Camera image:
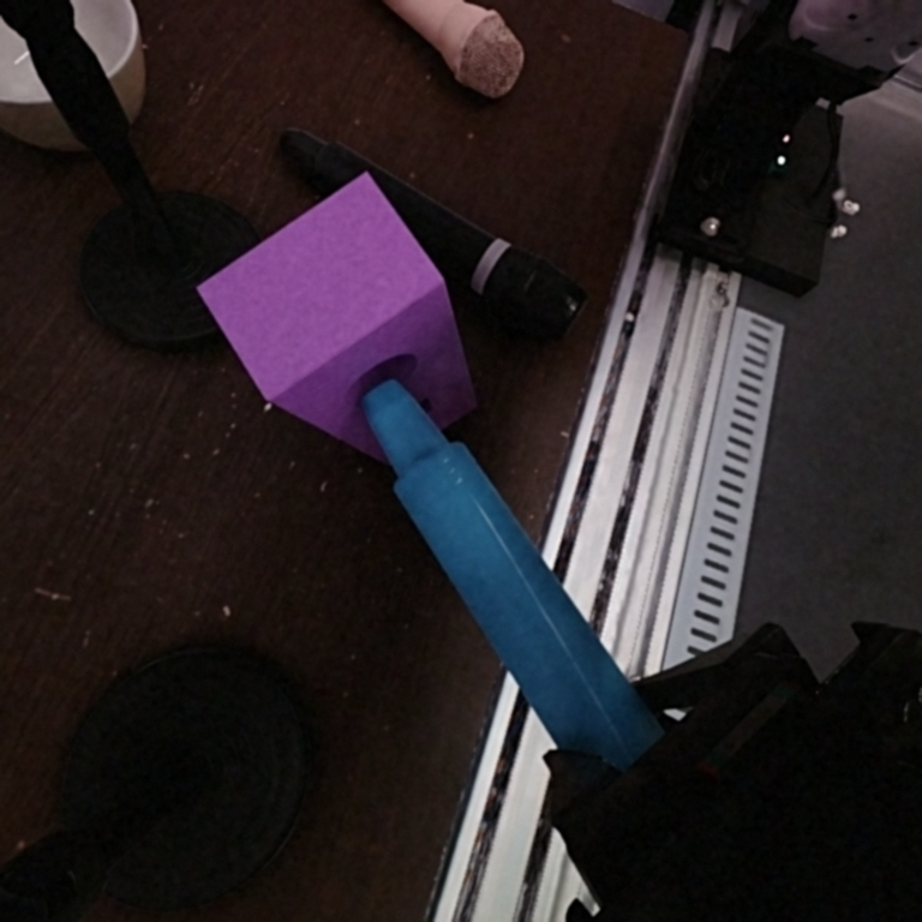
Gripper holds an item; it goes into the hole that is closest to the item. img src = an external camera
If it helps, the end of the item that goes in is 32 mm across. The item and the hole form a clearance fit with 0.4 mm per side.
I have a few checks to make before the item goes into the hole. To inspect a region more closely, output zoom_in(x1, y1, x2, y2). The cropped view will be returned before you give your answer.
zoom_in(230, 260, 640, 670)
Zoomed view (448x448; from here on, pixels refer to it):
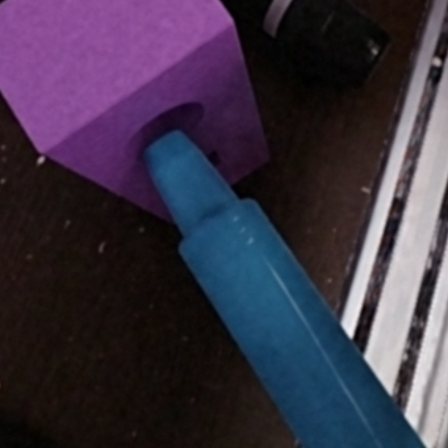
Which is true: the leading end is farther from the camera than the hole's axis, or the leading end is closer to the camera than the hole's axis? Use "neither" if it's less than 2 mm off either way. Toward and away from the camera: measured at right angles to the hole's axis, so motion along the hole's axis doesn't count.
farther
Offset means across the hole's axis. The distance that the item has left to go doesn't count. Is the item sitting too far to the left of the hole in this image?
Yes
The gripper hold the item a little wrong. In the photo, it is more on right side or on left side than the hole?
Left side
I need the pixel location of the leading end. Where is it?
[162, 143]
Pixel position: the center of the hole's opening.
[165, 132]
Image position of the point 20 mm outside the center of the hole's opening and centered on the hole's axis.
[196, 178]
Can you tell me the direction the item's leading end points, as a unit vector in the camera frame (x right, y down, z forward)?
[-0.55, -0.81, 0.18]
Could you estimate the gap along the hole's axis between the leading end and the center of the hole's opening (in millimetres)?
1.0 mm
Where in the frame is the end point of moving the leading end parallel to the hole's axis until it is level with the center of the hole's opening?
[161, 141]
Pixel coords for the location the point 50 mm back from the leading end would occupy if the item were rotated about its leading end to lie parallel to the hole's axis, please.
[239, 258]
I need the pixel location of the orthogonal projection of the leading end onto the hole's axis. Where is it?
[166, 134]
